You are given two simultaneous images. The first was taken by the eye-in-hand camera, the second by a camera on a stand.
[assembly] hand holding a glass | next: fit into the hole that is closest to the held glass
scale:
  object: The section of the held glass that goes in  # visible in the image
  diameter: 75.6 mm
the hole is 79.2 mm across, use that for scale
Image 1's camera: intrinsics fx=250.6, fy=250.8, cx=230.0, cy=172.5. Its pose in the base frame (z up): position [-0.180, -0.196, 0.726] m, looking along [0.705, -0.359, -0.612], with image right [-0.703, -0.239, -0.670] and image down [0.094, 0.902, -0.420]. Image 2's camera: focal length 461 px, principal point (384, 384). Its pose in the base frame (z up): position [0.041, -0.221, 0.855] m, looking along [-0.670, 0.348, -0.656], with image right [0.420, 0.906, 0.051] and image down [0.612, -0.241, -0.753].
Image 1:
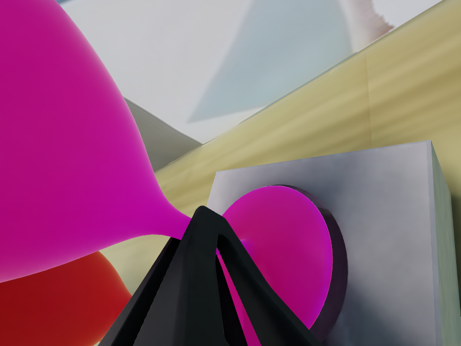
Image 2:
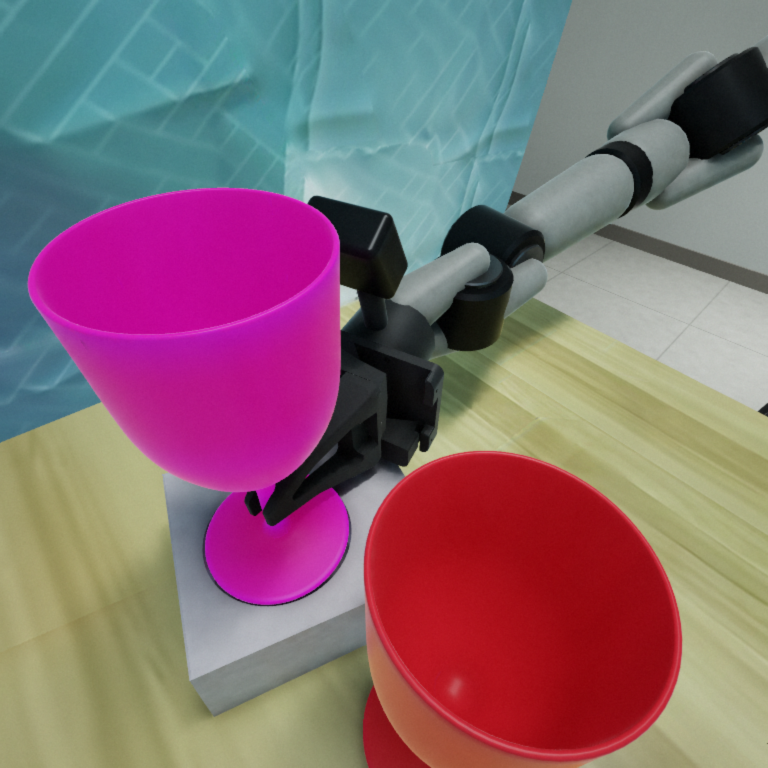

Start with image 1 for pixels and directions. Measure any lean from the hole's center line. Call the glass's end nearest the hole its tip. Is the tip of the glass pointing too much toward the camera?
Yes
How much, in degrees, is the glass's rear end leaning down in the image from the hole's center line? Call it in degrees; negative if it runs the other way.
-3
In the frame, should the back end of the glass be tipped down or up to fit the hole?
down
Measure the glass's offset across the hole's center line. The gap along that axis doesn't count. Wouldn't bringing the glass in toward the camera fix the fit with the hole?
Yes
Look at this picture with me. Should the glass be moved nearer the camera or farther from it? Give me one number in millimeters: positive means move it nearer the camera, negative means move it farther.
+2 mm
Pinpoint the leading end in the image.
(255, 259)
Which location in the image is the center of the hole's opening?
(261, 261)
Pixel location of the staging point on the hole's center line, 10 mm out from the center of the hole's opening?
(248, 256)
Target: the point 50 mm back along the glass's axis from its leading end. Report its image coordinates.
(168, 221)
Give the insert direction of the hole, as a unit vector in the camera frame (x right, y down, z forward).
[0.67, 0.42, 0.61]
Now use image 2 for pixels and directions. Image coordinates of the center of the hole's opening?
(278, 532)
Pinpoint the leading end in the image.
(278, 532)
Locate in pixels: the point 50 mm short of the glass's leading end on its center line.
(263, 480)
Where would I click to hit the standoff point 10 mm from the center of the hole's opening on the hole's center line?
(277, 522)
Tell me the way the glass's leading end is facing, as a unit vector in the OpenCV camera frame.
[-0.02, 0.71, 0.70]
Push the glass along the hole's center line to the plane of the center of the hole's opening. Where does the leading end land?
(279, 534)
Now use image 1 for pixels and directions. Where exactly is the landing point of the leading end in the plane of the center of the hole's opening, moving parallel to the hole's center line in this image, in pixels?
(259, 260)
